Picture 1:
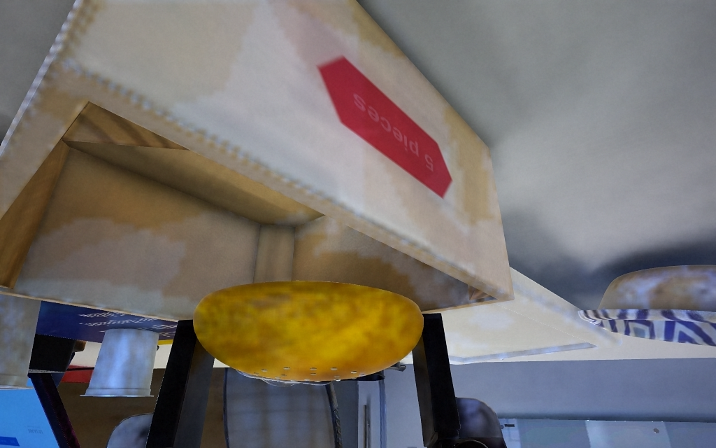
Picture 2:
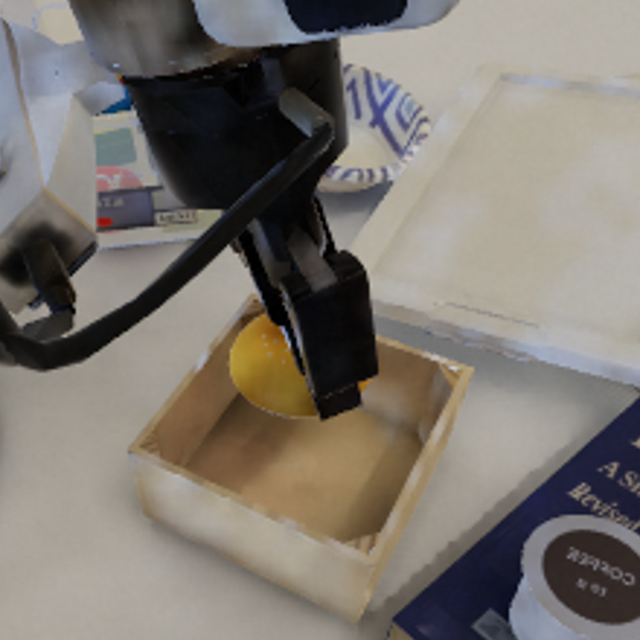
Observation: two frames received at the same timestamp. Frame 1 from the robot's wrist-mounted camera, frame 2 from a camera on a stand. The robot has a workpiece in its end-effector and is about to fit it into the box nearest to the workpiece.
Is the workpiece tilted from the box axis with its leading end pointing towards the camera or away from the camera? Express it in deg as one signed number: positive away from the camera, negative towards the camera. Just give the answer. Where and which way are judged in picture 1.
1
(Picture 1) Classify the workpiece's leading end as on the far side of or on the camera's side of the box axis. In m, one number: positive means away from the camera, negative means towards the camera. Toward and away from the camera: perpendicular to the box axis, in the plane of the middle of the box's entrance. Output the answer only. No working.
0.0028
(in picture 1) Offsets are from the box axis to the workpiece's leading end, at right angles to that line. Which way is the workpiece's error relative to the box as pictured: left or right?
Right
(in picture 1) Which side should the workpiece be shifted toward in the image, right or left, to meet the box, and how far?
Left, 25.1 mm
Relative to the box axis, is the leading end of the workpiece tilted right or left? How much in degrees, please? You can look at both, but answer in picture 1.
1° left
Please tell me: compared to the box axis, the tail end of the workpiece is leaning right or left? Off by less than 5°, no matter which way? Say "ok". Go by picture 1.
ok
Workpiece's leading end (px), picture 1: (312, 310)
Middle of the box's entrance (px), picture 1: (237, 290)
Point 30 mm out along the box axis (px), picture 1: (222, 391)
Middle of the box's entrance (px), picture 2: (303, 408)
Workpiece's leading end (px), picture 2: (300, 366)
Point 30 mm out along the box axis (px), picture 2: (306, 368)
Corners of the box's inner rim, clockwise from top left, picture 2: (254, 298), (464, 370), (369, 556), (136, 448)
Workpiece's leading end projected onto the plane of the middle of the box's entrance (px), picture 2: (299, 372)
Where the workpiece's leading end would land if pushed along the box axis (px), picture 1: (313, 298)
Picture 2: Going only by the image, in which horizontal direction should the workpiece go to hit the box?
Rightward
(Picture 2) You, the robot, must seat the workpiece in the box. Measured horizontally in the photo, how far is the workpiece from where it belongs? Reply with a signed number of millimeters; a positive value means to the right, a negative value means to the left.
-3.3 mm
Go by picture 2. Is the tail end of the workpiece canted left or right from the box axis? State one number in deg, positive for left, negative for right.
1
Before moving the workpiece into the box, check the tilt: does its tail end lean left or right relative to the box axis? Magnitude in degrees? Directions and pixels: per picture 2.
1° left
